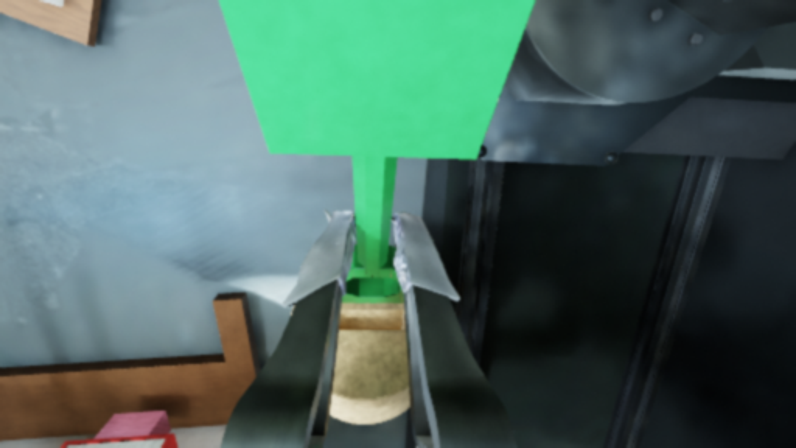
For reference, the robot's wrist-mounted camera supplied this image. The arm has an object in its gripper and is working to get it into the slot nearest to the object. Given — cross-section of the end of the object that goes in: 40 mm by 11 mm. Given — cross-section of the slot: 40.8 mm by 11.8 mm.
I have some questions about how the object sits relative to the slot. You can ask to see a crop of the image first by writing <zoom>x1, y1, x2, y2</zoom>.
<zoom>120, 0, 540, 420</zoom>
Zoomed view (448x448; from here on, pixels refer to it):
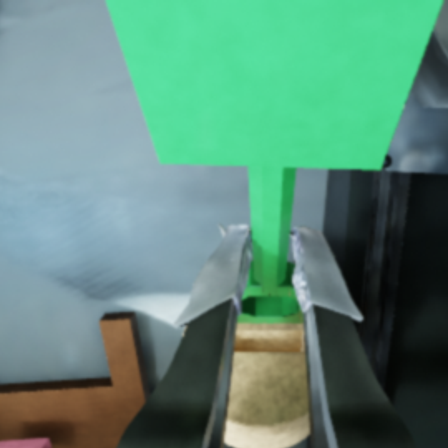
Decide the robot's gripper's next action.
Swing the object's rear end 11 degrees away from the camera, pivoting on its leading end. Move the object 2.6 mm left and 5.1 mm towards the camera. Then guide it straight in.
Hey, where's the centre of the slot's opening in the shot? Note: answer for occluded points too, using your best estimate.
(263, 341)
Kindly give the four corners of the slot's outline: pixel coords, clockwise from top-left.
(224, 330), (303, 330), (304, 351), (222, 352)
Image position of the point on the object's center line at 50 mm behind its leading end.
(270, 265)
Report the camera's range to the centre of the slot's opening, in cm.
21.2 cm
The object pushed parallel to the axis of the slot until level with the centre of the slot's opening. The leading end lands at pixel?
(268, 332)
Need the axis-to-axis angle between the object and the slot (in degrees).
11 degrees
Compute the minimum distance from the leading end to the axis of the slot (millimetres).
5.7 mm
